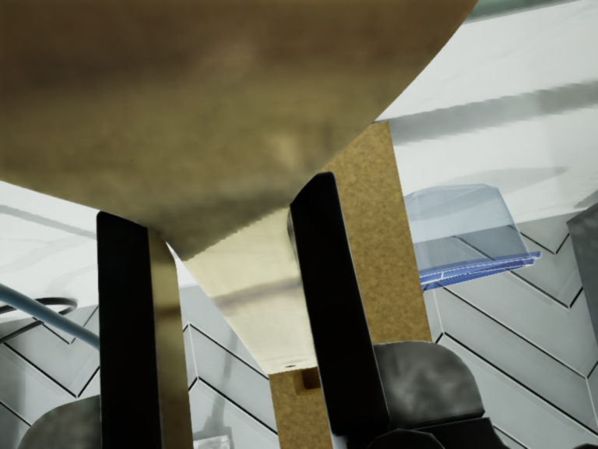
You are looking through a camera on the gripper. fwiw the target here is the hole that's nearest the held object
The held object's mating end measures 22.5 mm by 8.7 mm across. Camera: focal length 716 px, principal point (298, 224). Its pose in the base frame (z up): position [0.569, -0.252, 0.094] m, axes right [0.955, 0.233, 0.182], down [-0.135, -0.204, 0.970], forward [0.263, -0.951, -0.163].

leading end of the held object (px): (291, 360)
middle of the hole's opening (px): (321, 379)
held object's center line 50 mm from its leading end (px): (283, 341)
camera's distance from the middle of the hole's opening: 32.5 cm
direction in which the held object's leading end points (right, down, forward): [0.04, 0.31, 0.95]
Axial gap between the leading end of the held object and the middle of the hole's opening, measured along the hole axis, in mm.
Hard to tell from nearly end-on: about 17 to 51 mm. A look from the side would settle it.
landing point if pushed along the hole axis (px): (299, 357)
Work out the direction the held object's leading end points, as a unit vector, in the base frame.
[0.25, -0.96, 0.15]
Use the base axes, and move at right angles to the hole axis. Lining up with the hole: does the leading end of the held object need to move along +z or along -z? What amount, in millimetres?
+z, 11 mm
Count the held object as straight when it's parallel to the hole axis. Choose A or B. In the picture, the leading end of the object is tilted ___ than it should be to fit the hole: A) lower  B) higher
A
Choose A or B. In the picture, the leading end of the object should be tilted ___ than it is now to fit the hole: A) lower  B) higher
B
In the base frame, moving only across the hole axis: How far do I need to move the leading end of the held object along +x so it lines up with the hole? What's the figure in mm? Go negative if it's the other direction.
7
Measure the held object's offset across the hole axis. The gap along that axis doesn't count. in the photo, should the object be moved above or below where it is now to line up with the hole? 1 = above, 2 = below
2
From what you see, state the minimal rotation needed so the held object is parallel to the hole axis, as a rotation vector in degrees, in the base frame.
[8, 3, 6]
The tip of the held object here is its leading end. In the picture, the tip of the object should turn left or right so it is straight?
right
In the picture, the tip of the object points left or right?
left
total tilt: 11°
